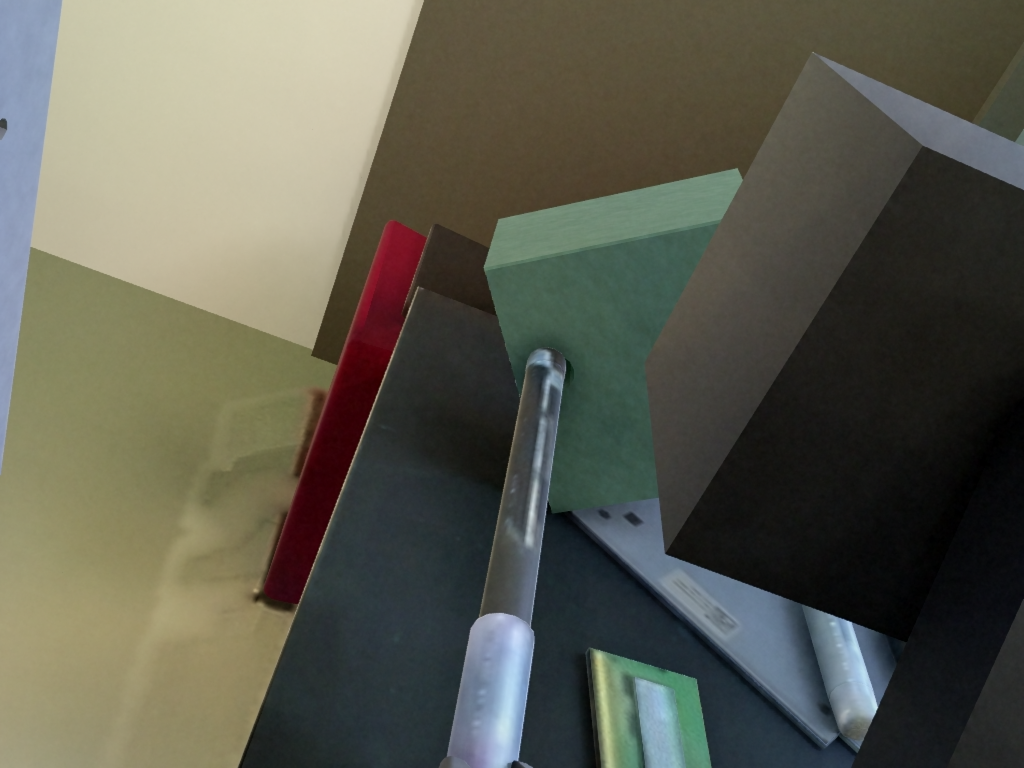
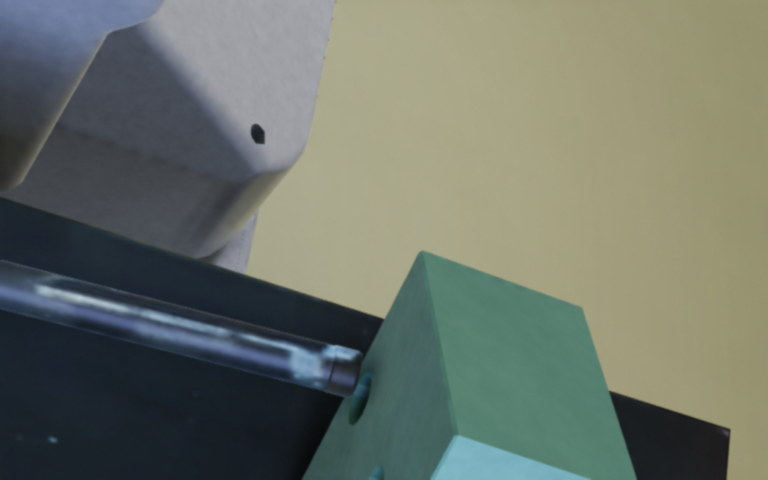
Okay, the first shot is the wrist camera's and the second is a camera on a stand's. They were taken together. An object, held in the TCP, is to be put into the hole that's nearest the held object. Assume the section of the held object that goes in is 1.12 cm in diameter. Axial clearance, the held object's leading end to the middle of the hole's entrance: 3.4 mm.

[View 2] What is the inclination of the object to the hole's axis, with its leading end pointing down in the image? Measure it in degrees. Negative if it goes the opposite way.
-4.2
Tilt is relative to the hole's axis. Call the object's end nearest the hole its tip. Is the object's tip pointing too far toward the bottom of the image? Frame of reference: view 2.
No
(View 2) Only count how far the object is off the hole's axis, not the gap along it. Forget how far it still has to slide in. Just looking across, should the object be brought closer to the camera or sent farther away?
farther away
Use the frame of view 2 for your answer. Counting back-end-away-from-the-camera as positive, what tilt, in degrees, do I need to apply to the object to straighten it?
-7.2 degrees
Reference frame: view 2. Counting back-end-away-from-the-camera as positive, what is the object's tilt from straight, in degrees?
7.2 degrees
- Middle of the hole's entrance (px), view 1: (552, 373)
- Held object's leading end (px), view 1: (547, 362)
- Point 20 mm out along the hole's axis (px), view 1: (548, 408)
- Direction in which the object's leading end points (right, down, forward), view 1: [0.12, -0.60, 0.79]
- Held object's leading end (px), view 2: (356, 375)
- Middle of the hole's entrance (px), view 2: (359, 399)
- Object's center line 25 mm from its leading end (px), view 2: (251, 348)
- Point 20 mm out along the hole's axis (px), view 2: (280, 372)
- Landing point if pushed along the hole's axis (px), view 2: (370, 379)
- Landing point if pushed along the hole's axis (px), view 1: (547, 356)
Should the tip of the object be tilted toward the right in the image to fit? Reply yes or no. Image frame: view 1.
no
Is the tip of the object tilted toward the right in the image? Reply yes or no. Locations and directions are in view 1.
yes
